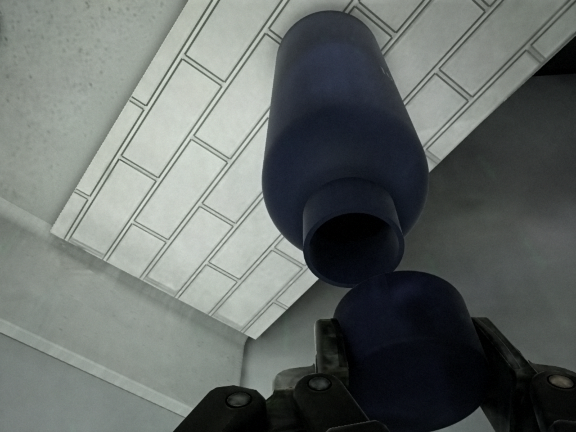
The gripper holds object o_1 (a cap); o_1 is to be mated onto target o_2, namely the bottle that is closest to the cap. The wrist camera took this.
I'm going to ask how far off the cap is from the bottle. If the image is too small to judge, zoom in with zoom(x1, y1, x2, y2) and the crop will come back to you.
zoom(250, 122, 560, 432)
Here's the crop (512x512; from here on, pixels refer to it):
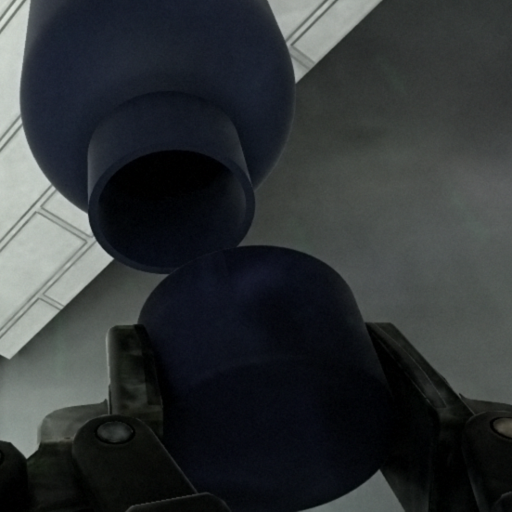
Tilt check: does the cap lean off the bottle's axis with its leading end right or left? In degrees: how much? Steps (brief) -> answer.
Leading end at [244, 325]
20 mm back along its center line: [264, 409]
If it were straight, that would be at [262, 408]
The difference has a component of 1.3 px right
At about 5.79 px/mm, that's 1.3 / 5.79 = 0.2 mm
Its rear end leans asin(0.2 / 20) = 1° that way, so its leading end points left
Final answer: left, 1°
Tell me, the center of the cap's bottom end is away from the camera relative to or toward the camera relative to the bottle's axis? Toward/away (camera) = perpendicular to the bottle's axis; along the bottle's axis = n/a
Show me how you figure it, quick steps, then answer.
Leading end at [244, 325], bottle at [171, 211]
Gap along the axis ≈ 29.0 mm
Pushed straight on, it lands at [224, 231]
Its miss has a component of 28.1 px away from the camera
Scale that way ≈ 3.54 px/mm
Offset = 28.1 / 3.54 = 7.9 mm
Final answer: away
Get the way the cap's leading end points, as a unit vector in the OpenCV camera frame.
[0.01, -0.56, 0.83]
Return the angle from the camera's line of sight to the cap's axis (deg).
47°
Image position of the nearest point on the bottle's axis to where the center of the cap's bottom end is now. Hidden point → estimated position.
[184, 304]
